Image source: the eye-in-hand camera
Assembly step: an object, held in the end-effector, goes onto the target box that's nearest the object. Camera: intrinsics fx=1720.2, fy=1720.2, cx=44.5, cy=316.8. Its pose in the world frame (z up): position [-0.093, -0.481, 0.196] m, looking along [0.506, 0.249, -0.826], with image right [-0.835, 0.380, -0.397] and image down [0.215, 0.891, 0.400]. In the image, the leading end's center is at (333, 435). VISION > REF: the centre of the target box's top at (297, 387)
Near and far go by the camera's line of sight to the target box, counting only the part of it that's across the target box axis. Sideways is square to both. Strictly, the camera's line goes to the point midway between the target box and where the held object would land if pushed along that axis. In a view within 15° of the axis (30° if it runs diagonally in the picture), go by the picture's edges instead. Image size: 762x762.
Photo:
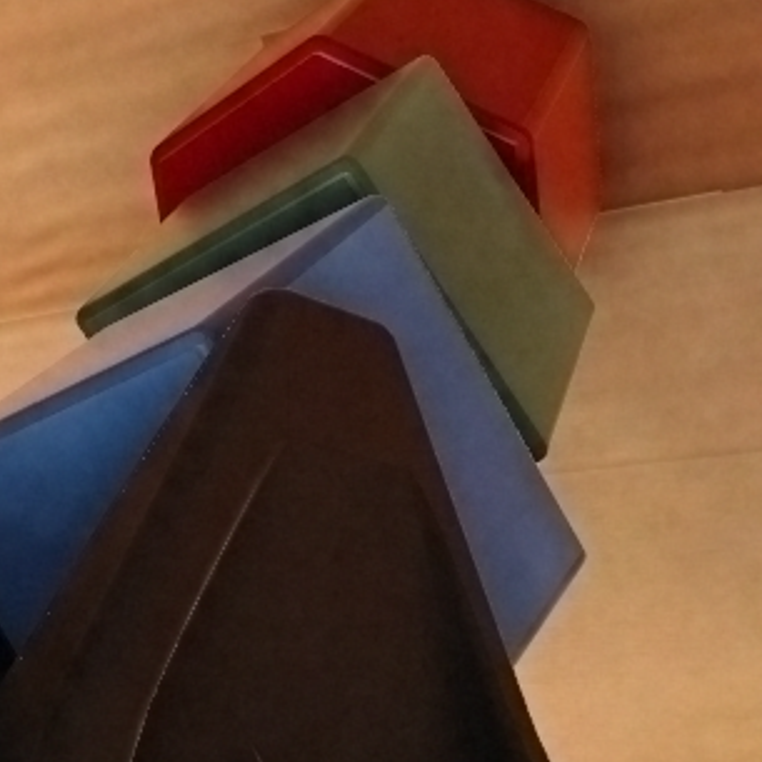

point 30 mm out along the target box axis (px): (173, 583)
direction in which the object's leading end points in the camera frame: [0.54, -0.35, 0.76]
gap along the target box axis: 7.5 mm
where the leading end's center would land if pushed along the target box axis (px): (357, 392)
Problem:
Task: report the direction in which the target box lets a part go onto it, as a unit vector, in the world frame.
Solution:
[0.00, 0.00, -1.00]
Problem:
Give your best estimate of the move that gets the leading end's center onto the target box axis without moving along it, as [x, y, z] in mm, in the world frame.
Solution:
[4.7, -1.5, 0.0]
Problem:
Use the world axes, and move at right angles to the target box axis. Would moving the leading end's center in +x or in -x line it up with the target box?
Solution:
+x
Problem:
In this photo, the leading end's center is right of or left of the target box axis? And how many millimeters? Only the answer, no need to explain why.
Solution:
right, 4.3 mm
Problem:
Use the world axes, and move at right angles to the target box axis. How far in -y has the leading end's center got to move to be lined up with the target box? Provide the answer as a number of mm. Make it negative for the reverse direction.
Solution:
1.5
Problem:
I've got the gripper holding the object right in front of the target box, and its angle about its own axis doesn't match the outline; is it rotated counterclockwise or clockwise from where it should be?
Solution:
It's rotated 2° clockwise from where it should be.
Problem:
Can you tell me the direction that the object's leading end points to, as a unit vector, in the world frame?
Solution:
[-0.14, 0.08, -0.99]
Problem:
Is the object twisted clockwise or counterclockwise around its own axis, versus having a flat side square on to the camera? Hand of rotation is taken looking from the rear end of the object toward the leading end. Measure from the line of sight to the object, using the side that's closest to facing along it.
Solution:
clockwise
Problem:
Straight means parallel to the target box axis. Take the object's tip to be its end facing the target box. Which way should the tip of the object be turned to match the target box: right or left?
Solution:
Left
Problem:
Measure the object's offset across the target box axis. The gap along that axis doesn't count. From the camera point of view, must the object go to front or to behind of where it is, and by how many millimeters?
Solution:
To behind, 2.4 mm
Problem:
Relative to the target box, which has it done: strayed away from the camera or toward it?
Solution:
toward
